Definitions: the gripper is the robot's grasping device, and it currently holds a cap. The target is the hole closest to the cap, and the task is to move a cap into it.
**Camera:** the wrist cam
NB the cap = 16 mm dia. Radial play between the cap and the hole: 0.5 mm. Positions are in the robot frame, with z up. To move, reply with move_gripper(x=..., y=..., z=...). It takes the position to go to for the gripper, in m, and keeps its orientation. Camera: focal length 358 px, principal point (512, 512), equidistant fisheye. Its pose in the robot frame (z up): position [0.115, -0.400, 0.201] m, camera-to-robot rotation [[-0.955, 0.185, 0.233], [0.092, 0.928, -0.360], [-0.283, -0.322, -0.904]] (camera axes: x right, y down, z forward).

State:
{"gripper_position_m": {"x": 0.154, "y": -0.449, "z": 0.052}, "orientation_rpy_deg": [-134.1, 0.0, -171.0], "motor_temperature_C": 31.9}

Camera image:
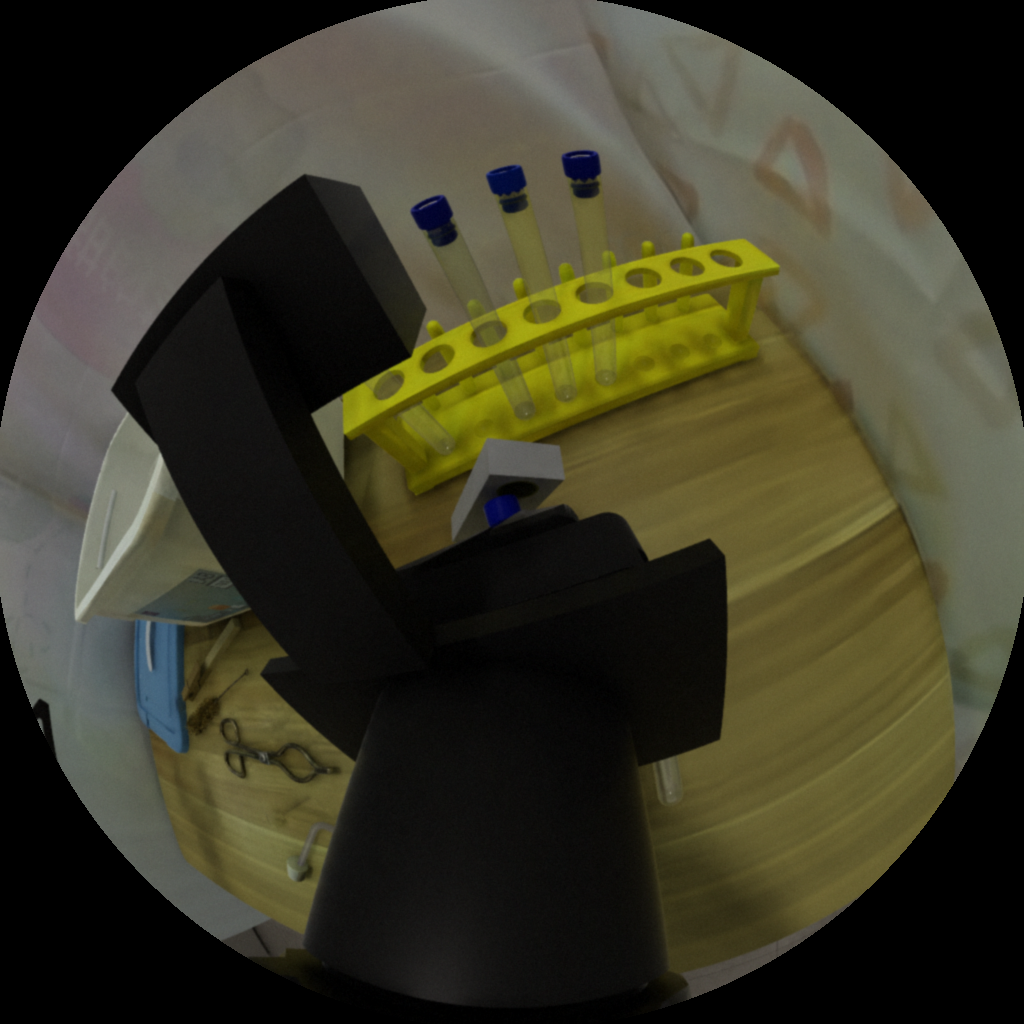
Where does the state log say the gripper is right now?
{"x": 0.154, "y": -0.449, "z": 0.052}
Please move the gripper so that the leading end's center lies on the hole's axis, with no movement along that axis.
move_gripper(x=0.145, y=-0.449, z=0.054)
